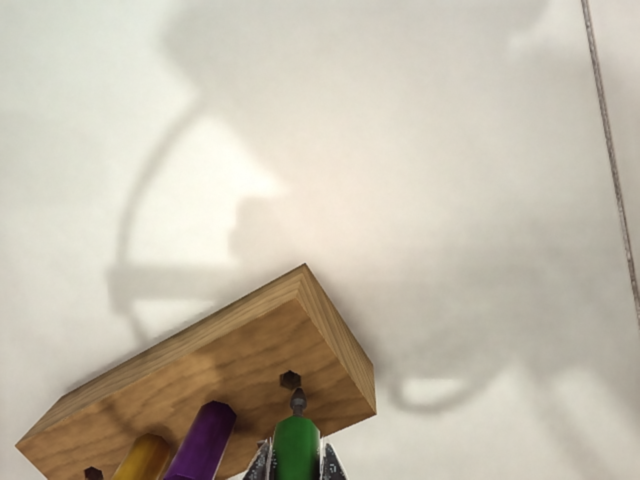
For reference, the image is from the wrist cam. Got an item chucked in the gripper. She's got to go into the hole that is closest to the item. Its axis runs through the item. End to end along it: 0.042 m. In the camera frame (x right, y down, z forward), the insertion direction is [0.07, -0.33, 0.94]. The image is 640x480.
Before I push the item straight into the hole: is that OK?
No. Tilt the item's tail end 5° left, pivoting on its leading end. Move the item 3 mm left and 1 mm towards the camera. Then push it straight in.

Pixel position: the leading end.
(299, 389)

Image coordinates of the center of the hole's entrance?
(290, 381)

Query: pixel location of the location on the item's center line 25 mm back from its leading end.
(294, 464)

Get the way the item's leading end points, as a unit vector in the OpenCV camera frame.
[0.00, -0.36, 0.93]

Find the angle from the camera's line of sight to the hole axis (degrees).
39°

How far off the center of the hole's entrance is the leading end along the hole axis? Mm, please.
1 mm

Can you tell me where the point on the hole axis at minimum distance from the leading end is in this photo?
(289, 384)

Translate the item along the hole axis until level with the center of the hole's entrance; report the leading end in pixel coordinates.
(299, 386)
